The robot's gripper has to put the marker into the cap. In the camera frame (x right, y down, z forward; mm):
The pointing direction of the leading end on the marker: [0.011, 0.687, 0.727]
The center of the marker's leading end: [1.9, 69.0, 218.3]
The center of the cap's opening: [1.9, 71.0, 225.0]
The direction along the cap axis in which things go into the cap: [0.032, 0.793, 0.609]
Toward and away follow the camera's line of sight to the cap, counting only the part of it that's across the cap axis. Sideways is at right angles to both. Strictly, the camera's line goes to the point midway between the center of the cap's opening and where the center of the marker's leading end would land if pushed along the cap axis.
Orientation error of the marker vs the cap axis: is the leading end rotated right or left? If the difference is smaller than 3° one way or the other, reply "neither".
neither

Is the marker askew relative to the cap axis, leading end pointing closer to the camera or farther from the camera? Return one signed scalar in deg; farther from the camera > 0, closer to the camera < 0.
9

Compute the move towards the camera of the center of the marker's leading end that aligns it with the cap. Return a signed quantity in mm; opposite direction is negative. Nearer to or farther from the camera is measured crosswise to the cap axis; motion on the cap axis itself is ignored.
-4.1
